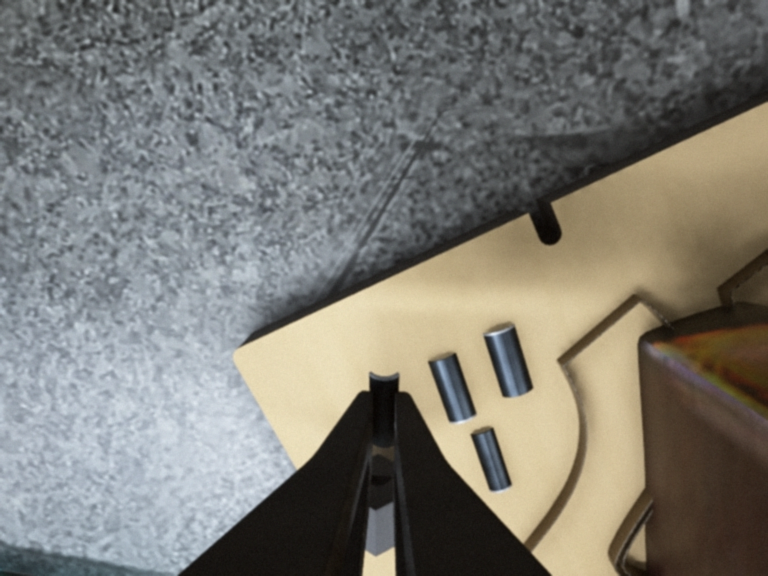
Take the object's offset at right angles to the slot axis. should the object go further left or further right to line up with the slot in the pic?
further left
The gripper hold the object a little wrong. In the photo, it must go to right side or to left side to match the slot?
Left side
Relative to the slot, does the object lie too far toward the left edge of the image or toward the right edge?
It lies too far toward the right edge.
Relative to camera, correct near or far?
Near
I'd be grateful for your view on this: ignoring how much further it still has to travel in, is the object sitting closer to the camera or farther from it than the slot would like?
farther
